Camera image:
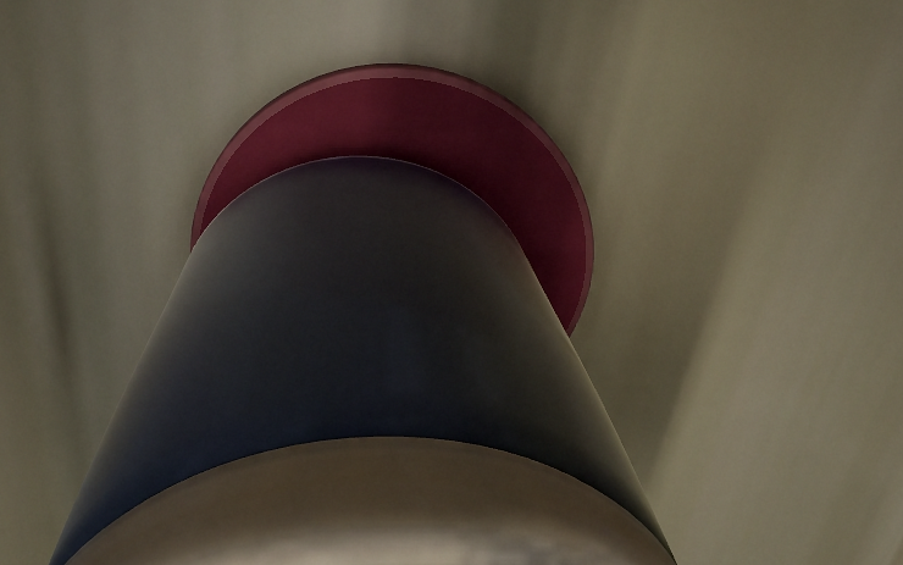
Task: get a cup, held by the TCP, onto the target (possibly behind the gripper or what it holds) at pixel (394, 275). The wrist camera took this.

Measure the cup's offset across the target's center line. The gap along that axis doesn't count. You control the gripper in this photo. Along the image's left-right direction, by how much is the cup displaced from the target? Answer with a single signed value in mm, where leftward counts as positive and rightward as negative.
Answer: +8 mm

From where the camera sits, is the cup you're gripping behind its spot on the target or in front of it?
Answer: Behind

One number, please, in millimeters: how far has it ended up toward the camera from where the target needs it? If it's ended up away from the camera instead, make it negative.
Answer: -9 mm
